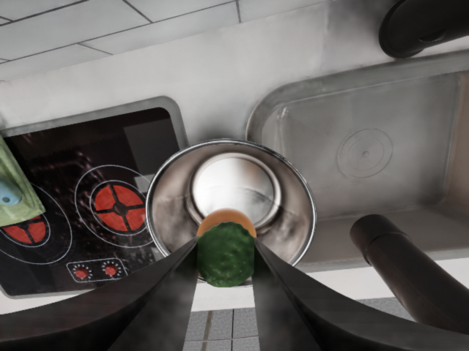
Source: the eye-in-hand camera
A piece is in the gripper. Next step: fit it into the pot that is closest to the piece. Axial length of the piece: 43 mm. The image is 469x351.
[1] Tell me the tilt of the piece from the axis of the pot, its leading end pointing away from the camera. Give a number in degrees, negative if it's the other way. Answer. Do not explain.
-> +22
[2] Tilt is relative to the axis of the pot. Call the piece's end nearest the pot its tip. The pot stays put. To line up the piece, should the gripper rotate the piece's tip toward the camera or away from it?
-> Rotate the tip 22° toward the camera.
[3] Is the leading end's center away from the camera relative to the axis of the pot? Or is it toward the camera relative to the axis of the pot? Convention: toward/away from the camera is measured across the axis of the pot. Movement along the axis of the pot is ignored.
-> away
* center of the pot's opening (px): (228, 222)
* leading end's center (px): (227, 234)
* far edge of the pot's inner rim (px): (218, 283)
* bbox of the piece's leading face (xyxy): [199, 207, 254, 262]
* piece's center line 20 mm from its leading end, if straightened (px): (223, 255)
